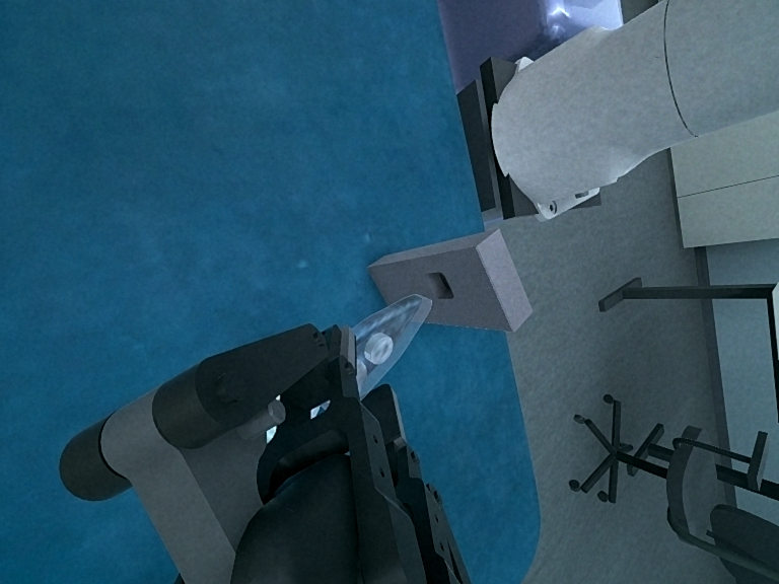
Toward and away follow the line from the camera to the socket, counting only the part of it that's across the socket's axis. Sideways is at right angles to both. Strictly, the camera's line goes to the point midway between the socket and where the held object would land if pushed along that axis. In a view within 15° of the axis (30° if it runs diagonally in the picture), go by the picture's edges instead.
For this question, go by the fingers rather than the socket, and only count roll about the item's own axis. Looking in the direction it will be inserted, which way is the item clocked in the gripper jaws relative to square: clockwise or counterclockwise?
Clockwise

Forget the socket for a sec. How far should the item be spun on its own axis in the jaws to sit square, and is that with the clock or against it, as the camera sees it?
22 degrees against the clock

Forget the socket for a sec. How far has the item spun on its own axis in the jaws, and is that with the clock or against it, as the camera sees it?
22 degrees with the clock

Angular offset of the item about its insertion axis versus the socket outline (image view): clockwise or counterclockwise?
clockwise

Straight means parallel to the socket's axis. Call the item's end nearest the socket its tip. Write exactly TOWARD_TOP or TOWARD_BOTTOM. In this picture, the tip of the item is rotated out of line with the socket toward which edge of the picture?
TOWARD_TOP

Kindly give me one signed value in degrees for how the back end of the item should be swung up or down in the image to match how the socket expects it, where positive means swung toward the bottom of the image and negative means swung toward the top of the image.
-4°
